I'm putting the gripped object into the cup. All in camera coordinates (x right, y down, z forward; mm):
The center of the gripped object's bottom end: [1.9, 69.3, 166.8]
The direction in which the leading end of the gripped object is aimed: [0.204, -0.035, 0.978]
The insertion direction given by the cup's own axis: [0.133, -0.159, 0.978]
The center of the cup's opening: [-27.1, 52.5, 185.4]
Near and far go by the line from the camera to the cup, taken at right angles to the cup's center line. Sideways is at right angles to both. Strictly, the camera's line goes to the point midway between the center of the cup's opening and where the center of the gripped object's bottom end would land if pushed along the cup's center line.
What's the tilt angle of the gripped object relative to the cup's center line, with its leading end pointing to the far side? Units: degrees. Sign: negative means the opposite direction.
5
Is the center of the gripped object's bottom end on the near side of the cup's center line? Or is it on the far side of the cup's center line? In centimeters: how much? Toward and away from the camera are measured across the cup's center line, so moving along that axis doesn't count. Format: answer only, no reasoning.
0.13 cm to the far side
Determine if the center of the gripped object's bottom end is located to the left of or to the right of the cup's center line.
right
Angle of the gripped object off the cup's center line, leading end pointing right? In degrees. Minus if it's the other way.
6
